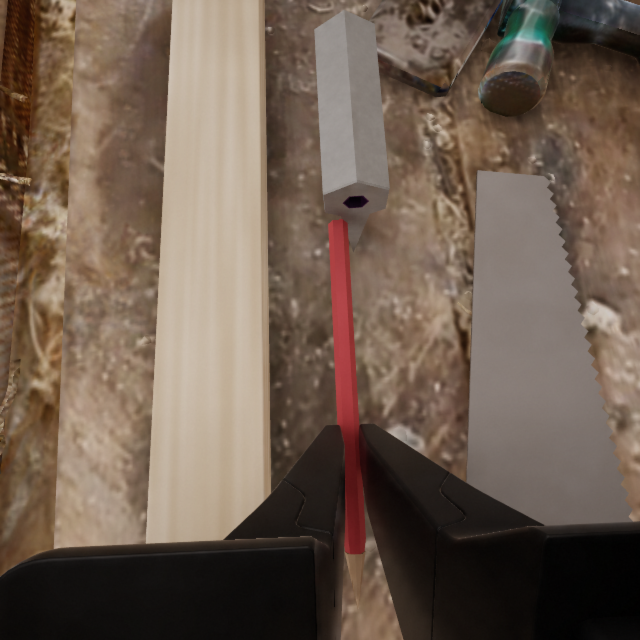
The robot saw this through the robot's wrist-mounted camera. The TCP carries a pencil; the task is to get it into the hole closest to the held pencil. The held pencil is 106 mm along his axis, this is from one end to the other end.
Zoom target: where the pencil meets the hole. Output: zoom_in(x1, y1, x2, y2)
zoom_in(270, 170, 410, 310)
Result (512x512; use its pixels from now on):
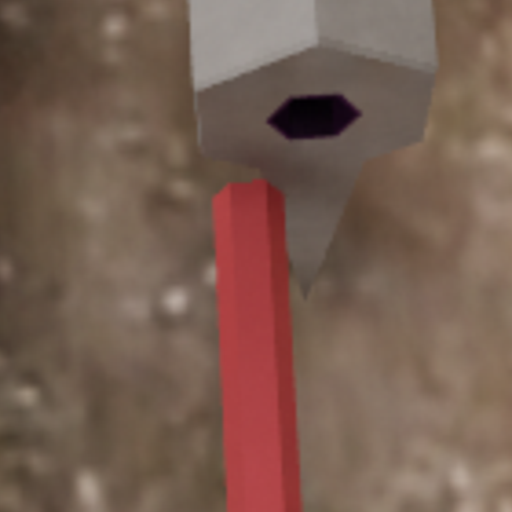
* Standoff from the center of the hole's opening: 3 mm
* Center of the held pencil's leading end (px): (248,195)
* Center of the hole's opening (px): (313,117)

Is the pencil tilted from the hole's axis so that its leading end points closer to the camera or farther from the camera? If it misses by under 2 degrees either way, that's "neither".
neither
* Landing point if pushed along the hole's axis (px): (246,168)

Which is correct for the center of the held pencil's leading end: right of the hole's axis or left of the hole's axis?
Left

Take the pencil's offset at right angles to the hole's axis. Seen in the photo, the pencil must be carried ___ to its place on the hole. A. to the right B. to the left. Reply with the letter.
A
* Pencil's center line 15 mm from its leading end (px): (256,362)

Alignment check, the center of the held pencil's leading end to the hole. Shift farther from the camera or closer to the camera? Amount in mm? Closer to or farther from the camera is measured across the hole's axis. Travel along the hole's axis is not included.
8 mm closer
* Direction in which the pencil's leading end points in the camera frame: [-0.04, -0.97, 0.23]
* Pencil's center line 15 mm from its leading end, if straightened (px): (258,363)
